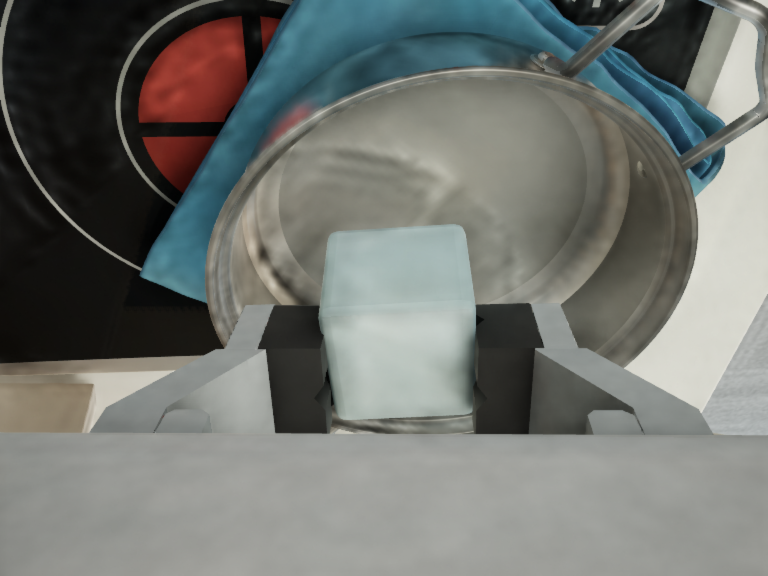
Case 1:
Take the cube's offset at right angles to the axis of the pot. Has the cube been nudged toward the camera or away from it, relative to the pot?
Toward it
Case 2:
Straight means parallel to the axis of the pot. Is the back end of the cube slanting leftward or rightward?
It slants leftward.
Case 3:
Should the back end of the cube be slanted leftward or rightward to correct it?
It should be slanted rightward.
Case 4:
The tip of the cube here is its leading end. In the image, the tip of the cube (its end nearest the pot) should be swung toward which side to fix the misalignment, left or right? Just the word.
left
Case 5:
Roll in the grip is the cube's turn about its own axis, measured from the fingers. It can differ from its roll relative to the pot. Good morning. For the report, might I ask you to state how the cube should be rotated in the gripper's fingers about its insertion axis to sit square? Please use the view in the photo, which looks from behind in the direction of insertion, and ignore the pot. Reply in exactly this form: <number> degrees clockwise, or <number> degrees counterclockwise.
3 degrees clockwise
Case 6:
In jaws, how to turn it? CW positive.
+3°
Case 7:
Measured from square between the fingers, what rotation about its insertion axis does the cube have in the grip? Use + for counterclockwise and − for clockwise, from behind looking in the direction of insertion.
3°
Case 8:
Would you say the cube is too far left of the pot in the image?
Yes
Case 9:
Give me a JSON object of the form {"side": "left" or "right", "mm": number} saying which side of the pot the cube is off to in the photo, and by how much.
{"side": "left", "mm": 9.6}
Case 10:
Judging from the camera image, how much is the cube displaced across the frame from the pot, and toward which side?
9.6 mm toward the left
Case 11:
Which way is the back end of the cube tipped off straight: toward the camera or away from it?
The back end is tipped toward the camera.
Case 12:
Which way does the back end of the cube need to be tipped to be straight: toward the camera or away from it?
The back end needs to be tipped away from the camera.
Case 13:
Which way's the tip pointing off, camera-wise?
Away from the camera.
